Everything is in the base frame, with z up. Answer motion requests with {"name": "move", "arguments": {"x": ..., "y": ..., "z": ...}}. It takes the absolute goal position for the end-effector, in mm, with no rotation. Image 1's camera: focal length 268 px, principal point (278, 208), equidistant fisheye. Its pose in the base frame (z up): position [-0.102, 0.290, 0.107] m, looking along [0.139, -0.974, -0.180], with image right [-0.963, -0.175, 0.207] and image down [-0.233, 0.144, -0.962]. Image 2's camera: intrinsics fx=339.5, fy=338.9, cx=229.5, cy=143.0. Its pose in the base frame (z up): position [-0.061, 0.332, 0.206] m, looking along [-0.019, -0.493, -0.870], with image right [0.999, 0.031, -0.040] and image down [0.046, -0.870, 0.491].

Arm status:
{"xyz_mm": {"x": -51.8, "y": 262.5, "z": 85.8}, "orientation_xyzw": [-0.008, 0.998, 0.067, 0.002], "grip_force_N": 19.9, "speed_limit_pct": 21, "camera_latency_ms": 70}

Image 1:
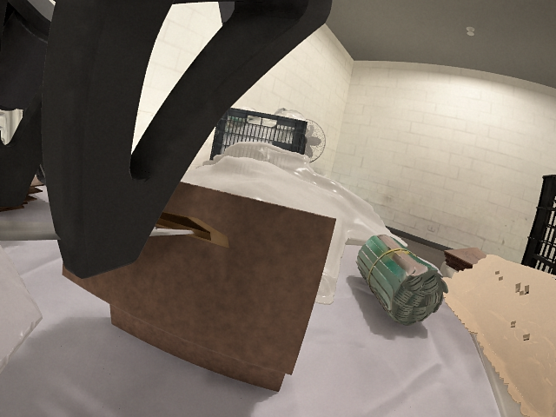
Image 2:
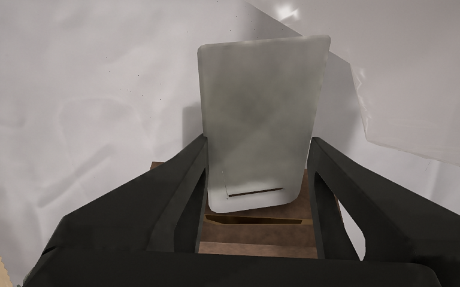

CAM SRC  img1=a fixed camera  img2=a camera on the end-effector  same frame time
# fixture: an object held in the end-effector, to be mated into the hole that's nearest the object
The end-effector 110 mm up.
{"name": "move", "arguments": {"x": -51.8, "y": 262.5, "z": 195.8}}
